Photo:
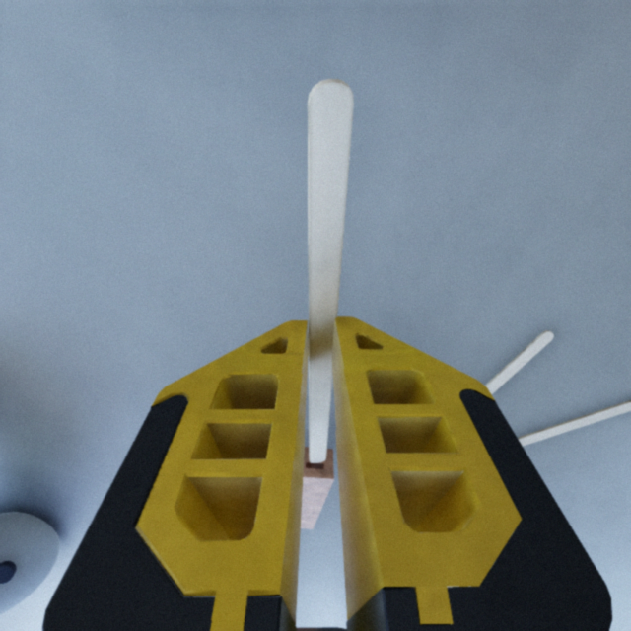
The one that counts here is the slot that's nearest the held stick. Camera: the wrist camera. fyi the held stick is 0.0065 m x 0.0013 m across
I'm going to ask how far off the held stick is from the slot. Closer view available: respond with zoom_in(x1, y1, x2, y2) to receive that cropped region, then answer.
zoom_in(270, 410, 370, 510)
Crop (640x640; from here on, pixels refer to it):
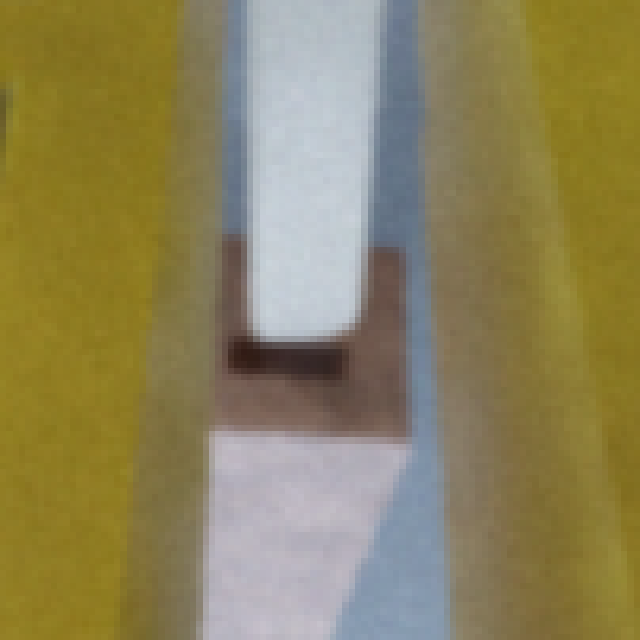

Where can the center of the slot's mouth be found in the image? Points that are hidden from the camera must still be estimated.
(289, 359)

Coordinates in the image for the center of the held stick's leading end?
(305, 332)

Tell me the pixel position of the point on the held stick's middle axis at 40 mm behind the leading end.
(316, 31)

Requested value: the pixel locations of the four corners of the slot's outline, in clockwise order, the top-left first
(229, 337), (349, 345), (350, 381), (228, 372)

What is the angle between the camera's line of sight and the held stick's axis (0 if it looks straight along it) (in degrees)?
20°

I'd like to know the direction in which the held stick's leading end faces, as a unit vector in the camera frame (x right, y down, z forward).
[-0.01, 0.63, 0.78]

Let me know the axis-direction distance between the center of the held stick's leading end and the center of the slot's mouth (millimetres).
4.2 mm

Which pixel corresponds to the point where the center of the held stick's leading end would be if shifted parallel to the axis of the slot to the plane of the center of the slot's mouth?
(293, 364)

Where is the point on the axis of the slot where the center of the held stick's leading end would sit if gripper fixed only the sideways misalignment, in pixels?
(300, 326)

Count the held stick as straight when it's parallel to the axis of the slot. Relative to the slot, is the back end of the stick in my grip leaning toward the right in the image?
No

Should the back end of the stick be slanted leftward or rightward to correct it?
It should be slanted rightward.

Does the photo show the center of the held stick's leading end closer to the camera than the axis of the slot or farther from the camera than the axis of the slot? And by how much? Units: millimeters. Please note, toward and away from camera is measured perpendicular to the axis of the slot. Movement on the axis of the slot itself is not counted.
Closer, 0.2 mm

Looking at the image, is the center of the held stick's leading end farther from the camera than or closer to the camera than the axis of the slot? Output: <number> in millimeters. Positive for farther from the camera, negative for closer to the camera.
-0.2

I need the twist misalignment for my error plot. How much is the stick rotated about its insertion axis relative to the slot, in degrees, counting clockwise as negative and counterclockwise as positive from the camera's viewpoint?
9°

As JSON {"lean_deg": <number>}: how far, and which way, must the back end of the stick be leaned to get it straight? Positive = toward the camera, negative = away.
{"lean_deg": -8}
